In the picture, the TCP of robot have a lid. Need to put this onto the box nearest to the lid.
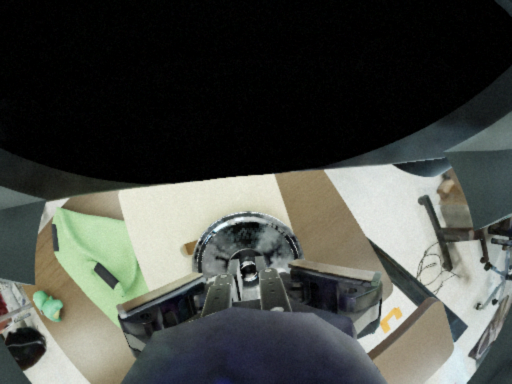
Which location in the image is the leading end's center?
[248, 267]
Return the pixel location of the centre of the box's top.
[209, 245]
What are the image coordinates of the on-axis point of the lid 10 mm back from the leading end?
[248, 270]
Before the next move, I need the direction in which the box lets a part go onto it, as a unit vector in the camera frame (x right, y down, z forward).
[-0.05, 0.05, 1.00]
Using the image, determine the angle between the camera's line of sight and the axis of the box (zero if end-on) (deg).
14
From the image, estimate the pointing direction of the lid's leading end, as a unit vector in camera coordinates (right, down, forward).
[-0.05, 0.07, 1.00]
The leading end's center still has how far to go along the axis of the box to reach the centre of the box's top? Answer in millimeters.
Unclear from nearly end-on: roughly 1 to 22 mm. A side view would settle it.
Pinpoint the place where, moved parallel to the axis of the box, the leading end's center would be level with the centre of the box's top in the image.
[248, 265]
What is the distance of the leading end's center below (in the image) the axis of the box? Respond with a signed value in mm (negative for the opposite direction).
17.3
